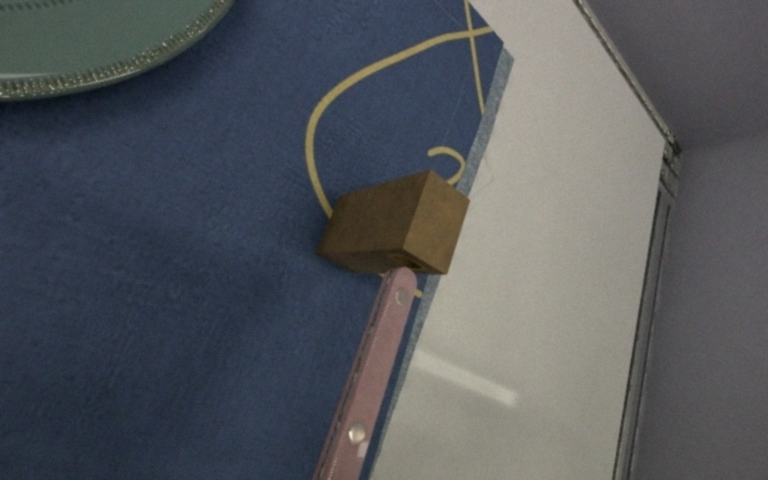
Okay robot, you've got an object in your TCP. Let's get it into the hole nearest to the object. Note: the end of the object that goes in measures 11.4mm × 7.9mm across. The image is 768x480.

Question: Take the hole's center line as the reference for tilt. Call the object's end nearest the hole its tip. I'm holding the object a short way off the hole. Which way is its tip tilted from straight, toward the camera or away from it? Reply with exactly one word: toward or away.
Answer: away

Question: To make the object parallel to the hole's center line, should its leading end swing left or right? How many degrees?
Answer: 1° right

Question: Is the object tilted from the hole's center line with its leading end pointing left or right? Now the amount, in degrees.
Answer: 1° left

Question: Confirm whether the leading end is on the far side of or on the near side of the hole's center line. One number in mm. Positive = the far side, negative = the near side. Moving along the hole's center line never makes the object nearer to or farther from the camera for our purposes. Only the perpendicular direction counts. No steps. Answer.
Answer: -5

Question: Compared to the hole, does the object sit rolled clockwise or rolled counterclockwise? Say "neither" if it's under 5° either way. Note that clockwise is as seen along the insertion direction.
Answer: neither
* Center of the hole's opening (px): (406, 262)
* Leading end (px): (404, 270)
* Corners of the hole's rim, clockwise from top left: (388, 255), (402, 255), (424, 268), (410, 268)
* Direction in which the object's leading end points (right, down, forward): [0.31, -0.82, 0.48]
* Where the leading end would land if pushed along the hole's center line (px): (407, 259)
